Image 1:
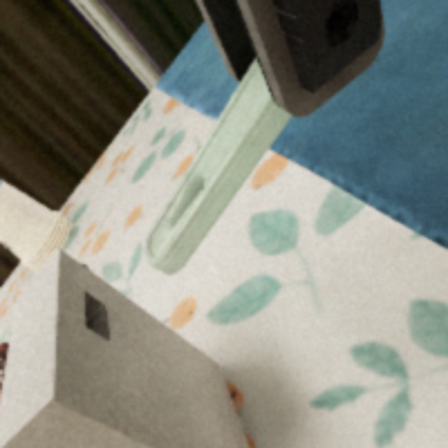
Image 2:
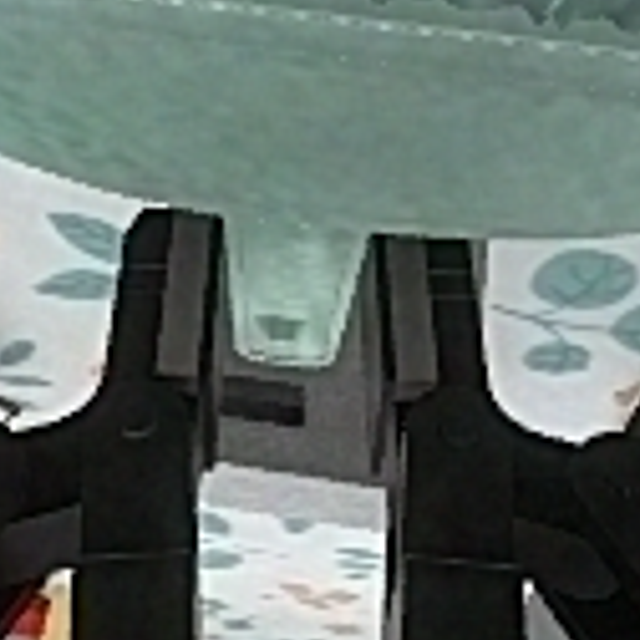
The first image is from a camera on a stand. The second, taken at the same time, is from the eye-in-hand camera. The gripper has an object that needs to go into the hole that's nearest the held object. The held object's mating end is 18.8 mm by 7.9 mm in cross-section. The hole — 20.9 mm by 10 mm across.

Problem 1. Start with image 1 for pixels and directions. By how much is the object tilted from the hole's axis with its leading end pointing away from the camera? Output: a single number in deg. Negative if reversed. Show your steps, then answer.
If it were straight, the object would be seen about 75° from end-on
It's seen about 70° from end-on
Its back end leans 75 - 70 = 5° nearer to the camera, so its leading end points further from the camera
So: +5
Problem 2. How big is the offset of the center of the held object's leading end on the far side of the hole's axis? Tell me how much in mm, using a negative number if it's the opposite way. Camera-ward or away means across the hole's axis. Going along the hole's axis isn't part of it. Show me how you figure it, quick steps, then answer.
Image 1: leading end at [156, 263], hole at [97, 315]
Image 2: leading end at [286, 345], hole at [258, 399]
Let g be the gap along the axis, d the offset away from image 1's camera, and s the offset to the right in image 1
s ≈ 1.8 mm
In image 1 it looks 23.5 mm out along the axis: 0.91 g + 0.42 d = 23.5
In image 2 it looks 4.1 mm across the axis (right is positive): -0.88 d + 0.47 s = 4.1
Solving: g = 27.5 mm, d = -3.7 mm
So: -3.7
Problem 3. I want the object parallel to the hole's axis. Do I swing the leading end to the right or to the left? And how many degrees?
left, 10°
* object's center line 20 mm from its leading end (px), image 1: [195, 205]
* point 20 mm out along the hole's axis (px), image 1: [137, 274]
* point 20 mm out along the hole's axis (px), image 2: [263, 359]
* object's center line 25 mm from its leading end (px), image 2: [292, 307]
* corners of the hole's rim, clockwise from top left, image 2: [214, 371], [309, 386], [303, 428], [206, 413]
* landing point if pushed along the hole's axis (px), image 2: [277, 402]
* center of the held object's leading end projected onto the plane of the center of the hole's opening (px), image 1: [97, 322]
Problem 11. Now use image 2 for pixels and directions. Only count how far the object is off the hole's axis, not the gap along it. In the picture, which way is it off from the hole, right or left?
right
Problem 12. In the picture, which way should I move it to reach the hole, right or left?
left
